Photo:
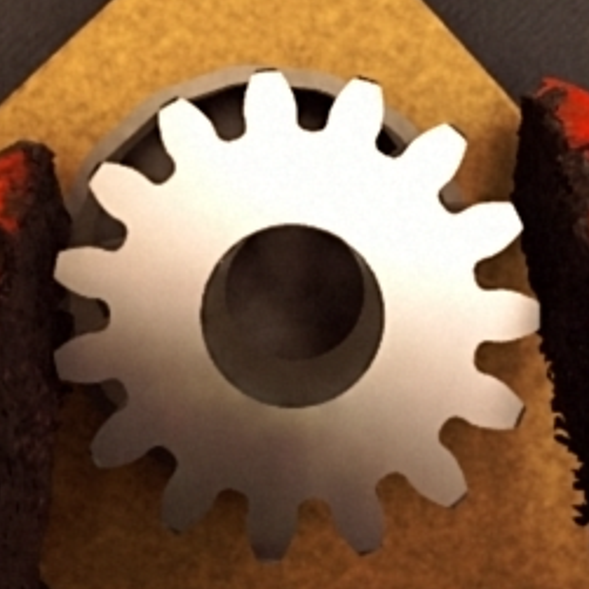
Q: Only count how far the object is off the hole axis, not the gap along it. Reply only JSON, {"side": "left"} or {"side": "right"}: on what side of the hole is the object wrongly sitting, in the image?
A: {"side": "right"}
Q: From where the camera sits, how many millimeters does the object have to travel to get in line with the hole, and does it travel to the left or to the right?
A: 4 mm, to the left
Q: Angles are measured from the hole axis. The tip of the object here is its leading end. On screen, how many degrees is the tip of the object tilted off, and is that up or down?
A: 5°, down
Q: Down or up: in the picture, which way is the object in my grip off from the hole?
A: down
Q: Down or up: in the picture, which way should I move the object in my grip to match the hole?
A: up
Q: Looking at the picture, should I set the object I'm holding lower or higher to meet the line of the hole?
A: higher
